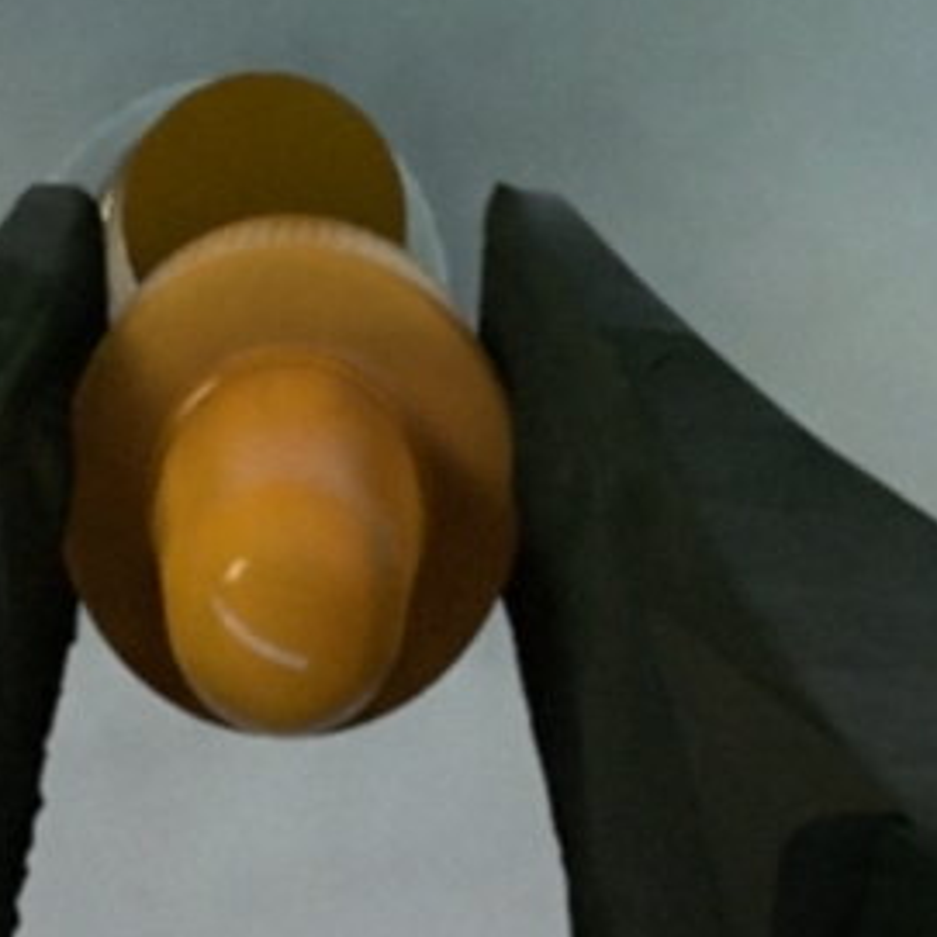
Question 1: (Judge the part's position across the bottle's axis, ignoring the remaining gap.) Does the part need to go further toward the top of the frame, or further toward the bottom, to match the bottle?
Further toward the top
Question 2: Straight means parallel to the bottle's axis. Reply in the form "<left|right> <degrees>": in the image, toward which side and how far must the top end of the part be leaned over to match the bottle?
right 5
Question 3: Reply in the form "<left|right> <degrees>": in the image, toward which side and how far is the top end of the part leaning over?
left 5
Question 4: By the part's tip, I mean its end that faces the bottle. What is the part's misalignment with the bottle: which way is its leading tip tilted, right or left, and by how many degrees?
Right, 5 degrees
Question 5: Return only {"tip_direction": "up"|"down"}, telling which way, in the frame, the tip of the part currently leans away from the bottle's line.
{"tip_direction": "up"}
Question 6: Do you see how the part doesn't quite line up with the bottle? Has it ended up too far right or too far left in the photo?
It's ended up too far right.
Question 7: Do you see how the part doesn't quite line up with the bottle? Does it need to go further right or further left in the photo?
It needs to go further left.
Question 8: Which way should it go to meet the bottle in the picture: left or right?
Left
